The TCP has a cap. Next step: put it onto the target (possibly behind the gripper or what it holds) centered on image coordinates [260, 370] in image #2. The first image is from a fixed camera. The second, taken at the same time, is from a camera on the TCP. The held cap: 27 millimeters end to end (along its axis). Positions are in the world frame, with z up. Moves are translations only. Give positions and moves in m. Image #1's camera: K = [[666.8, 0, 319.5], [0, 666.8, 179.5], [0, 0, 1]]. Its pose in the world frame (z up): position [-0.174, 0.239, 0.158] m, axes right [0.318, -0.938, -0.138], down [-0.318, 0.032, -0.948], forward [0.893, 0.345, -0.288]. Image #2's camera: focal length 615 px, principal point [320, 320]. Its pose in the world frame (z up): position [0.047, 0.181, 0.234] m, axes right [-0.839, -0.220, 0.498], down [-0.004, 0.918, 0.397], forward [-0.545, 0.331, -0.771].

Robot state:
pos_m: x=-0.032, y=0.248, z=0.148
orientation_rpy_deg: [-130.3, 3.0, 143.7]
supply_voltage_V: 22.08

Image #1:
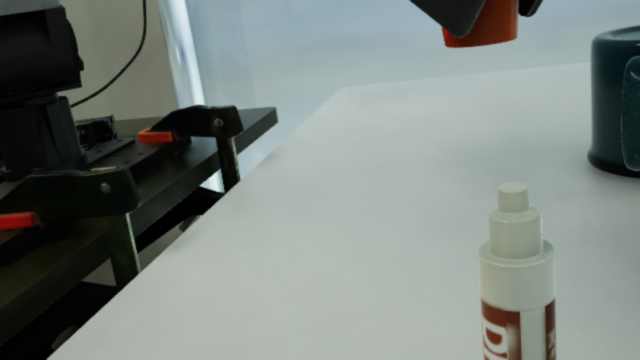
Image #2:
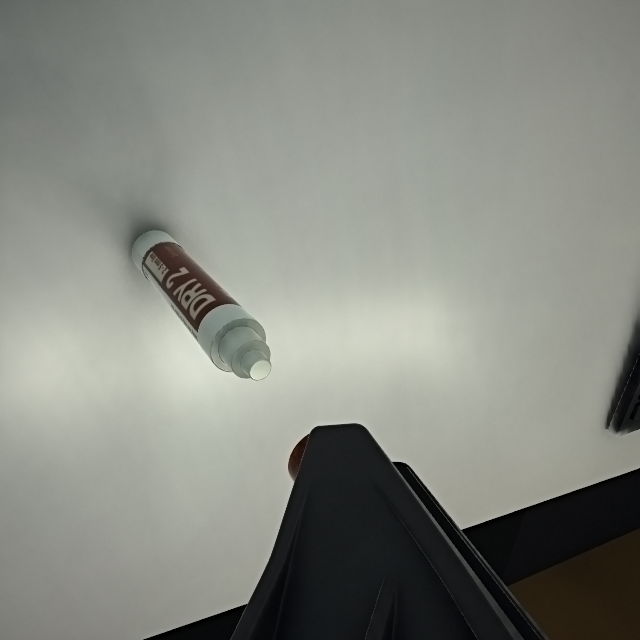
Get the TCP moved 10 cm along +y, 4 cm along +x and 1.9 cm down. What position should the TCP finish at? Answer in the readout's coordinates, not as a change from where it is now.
x=0.008, y=0.348, z=0.129
